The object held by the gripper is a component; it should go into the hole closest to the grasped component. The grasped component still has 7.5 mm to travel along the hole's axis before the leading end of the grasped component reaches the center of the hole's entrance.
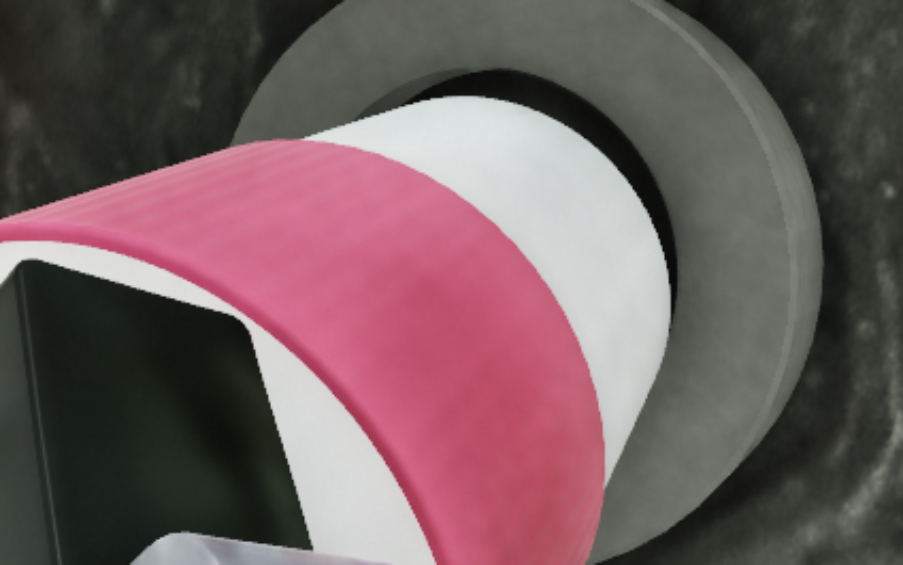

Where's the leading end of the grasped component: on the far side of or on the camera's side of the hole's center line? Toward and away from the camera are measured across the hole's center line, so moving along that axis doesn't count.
camera's side

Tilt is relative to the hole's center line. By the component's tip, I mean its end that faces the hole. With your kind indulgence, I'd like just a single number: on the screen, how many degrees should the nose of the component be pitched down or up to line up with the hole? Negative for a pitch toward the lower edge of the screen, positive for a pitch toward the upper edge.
-11°
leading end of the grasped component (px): (476, 286)
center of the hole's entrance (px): (476, 267)
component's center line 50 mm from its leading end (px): (361, 386)
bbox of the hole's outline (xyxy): [298, 67, 677, 466]
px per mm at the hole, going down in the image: 5.6
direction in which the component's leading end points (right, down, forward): [0.44, -0.22, 0.87]
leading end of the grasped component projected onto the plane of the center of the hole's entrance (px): (491, 282)
